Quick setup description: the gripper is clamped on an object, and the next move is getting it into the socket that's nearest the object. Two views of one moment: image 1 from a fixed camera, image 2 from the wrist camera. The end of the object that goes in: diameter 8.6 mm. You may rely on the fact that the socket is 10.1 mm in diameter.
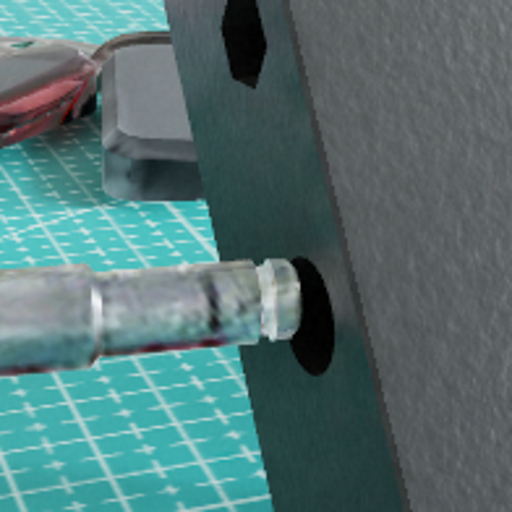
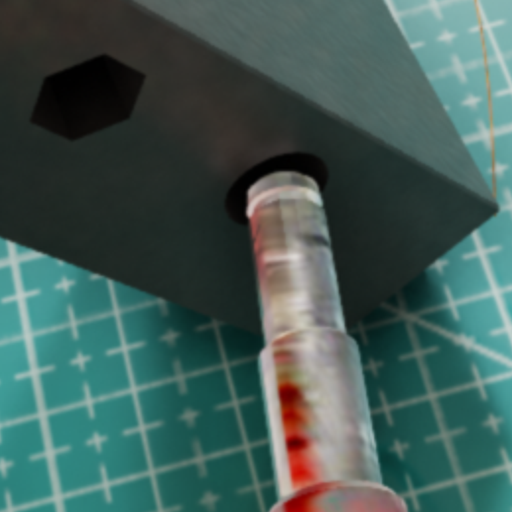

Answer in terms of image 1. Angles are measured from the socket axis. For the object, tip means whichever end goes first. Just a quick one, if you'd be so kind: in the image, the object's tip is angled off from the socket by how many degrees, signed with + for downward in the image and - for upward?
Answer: +5.2°

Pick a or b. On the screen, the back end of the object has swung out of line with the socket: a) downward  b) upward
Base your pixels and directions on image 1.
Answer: b

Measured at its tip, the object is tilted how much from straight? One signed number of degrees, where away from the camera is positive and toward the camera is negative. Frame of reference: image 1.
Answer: -12.4°

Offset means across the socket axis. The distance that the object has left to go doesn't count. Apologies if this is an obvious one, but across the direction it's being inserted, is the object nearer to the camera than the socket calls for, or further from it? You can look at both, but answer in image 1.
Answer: nearer

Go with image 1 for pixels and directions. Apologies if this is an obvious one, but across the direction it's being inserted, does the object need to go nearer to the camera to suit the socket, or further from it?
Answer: further

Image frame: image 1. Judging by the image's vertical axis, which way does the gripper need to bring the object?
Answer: Down

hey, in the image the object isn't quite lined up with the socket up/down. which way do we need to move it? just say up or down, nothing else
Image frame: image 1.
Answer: down
